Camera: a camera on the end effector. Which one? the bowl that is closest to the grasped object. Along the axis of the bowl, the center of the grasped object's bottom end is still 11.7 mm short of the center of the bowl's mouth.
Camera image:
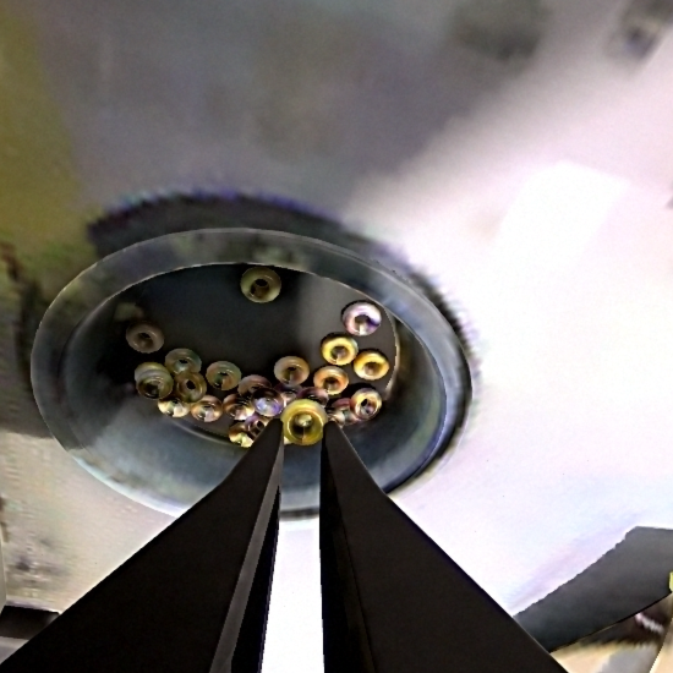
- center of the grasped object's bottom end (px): [304, 418]
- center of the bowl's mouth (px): [254, 423]
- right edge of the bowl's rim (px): [439, 438]
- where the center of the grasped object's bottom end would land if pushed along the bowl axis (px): [305, 382]
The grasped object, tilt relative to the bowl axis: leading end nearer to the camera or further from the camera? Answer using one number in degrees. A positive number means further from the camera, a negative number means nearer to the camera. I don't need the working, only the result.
23
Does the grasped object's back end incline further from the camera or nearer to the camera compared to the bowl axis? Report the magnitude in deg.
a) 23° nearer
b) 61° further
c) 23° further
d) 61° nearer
a
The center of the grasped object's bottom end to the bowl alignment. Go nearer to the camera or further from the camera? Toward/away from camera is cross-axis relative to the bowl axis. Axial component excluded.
further
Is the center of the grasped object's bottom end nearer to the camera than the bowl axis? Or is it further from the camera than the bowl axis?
nearer
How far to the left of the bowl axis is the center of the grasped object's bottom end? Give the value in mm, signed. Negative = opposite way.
-12
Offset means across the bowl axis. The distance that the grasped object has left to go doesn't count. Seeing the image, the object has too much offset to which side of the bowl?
The right
